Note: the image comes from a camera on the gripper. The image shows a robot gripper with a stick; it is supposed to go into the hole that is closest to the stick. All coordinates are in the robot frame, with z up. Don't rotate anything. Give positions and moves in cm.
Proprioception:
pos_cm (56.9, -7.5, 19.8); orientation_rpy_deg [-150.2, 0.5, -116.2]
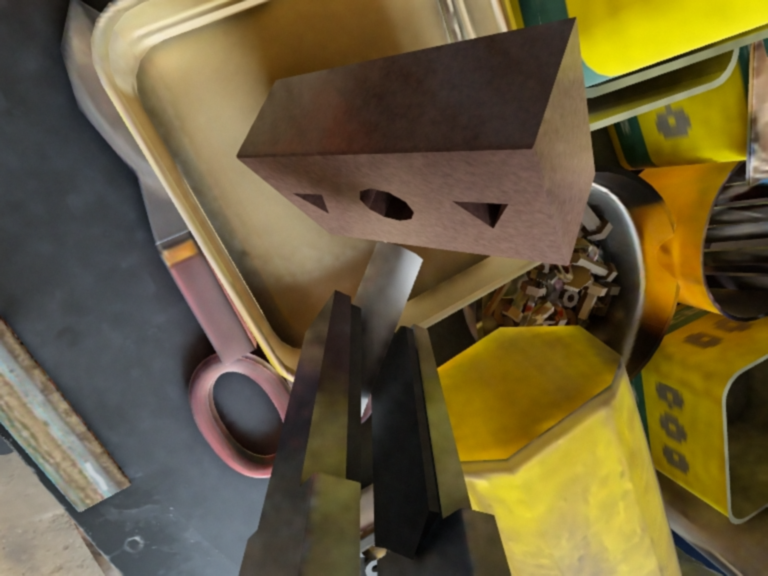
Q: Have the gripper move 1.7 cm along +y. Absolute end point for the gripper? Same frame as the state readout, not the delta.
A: (56.9, -5.8, 19.8)
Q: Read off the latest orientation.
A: [-150.2, 0.5, -116.2]
